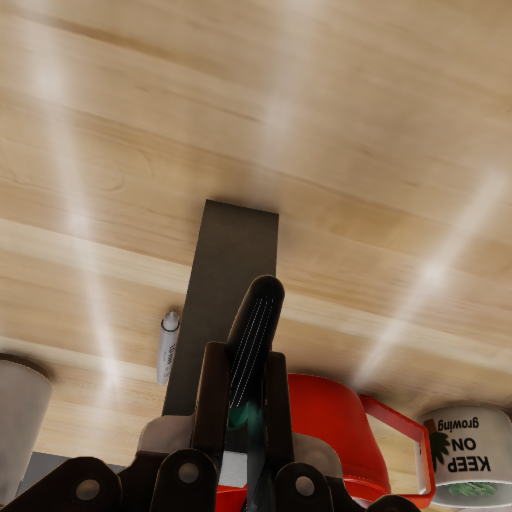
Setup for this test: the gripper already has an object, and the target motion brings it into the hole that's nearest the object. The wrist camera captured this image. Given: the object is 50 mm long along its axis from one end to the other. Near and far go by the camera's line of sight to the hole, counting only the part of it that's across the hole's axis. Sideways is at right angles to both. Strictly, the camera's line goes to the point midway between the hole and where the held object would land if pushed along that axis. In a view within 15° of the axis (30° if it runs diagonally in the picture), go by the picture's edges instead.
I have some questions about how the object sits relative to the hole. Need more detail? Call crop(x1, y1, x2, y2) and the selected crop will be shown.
crop(120, 250, 310, 440)
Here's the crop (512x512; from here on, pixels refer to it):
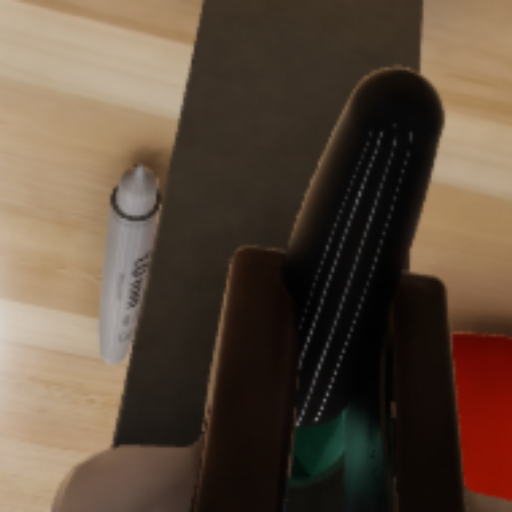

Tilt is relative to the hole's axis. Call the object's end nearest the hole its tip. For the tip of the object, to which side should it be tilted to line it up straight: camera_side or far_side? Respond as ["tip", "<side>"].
["tip", "far_side"]

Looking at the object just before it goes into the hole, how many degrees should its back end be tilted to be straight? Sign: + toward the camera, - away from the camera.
+7.2°

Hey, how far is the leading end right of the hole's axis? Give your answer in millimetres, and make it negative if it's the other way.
-0.5

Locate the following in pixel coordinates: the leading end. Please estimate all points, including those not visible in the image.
[304, 380]

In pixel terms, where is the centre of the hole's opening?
[293, 414]

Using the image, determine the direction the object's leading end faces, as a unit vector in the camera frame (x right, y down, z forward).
[-0.21, 0.72, 0.67]

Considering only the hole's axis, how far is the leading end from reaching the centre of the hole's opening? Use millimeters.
10.3 mm

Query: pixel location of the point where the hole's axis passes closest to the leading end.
[308, 381]

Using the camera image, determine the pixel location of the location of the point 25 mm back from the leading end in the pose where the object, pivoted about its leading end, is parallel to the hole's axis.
[346, 280]

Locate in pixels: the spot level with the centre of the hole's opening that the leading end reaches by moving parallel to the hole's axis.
[289, 414]
